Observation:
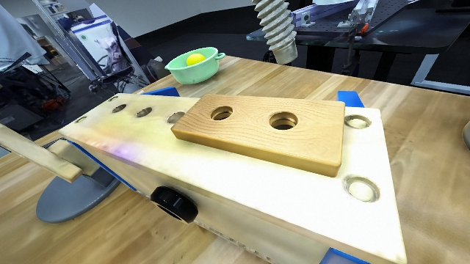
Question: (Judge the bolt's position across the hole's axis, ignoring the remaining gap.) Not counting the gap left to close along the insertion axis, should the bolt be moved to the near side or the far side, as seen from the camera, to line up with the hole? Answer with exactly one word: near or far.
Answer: near
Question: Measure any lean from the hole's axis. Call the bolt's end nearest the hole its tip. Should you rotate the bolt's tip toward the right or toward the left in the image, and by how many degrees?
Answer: Toward the left, 15°
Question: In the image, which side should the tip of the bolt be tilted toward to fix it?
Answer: Left
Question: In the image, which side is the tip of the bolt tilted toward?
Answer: Right
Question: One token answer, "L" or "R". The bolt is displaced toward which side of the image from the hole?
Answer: R
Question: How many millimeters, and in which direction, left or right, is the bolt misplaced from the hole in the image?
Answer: 3 mm, right
